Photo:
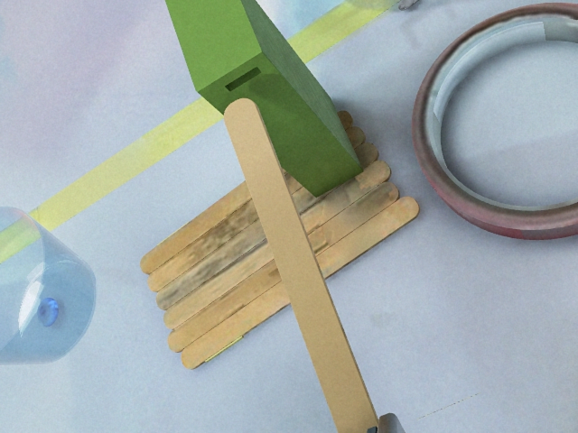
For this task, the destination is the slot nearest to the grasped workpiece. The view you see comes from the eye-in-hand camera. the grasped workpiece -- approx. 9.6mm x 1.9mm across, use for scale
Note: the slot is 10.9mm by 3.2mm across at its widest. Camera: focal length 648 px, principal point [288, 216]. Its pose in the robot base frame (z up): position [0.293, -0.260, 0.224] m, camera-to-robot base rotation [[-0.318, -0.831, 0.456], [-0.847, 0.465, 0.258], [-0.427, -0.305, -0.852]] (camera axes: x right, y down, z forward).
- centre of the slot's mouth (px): [243, 79]
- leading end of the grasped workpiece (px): [236, 101]
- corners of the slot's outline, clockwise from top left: [224, 86], [256, 66], [262, 72], [230, 91]
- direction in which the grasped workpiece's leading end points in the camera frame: [-0.34, -0.90, 0.28]
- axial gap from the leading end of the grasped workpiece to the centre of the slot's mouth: 13.6 mm
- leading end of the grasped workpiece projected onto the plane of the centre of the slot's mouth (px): [222, 64]
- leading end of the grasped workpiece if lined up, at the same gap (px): [257, 115]
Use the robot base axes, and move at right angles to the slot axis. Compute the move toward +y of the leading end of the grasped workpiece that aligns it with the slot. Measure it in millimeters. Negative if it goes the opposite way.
-1.2
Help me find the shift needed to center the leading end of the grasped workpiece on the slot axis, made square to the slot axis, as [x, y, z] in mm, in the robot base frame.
[0.0, -1.2, -9.6]
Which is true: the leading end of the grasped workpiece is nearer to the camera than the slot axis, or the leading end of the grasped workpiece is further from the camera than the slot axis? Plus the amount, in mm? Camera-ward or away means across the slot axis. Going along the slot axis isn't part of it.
nearer, 8.9 mm
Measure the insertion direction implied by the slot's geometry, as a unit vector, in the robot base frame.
[1.00, 0.00, 0.00]
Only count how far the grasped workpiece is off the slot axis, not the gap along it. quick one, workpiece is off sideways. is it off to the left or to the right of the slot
to the left
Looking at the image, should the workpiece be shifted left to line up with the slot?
No
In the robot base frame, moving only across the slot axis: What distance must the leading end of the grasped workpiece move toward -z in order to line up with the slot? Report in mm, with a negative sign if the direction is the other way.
9.6
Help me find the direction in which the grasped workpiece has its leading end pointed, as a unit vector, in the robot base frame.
[0.98, -0.06, 0.18]
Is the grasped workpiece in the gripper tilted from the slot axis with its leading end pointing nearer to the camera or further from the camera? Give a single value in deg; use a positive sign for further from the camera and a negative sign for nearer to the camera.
-11
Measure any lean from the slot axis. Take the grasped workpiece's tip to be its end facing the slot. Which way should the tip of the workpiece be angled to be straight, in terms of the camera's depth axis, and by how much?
Away from the camera, 11°
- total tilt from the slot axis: 11°
